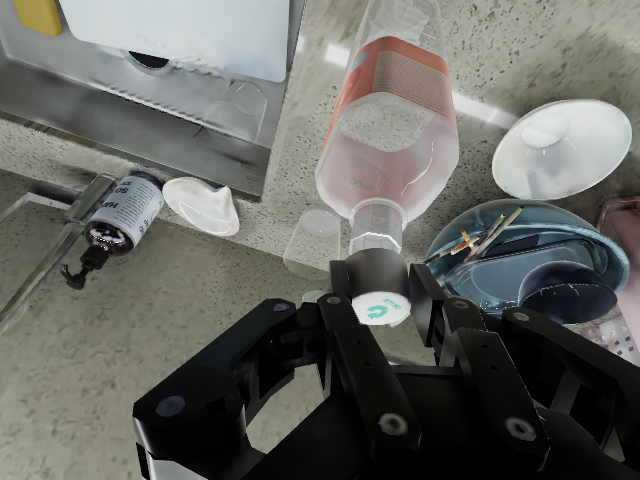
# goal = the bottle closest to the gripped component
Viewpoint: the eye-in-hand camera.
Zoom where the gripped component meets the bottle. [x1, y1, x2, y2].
[330, 220, 440, 330]
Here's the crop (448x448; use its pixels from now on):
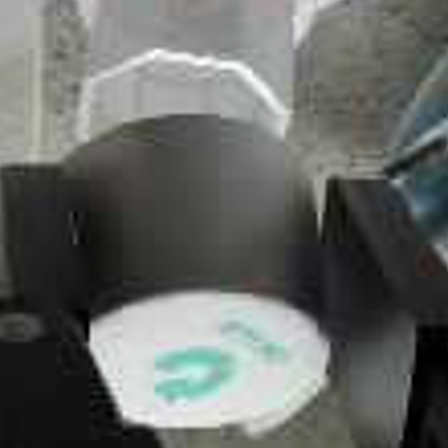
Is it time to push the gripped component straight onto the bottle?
No. Tilt the gripped component's rear end 9° left, pivoting on its leading end. Then guide it straight on.
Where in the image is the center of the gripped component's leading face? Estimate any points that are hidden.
x=175, y=199
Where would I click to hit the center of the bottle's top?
x=180, y=123
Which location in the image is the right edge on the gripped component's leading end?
x=312, y=197
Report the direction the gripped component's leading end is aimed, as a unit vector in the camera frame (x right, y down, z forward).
[0.02, -0.74, 0.67]
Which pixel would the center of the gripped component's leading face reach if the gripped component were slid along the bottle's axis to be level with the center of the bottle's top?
x=182, y=125
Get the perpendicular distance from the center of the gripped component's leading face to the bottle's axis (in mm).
0 mm
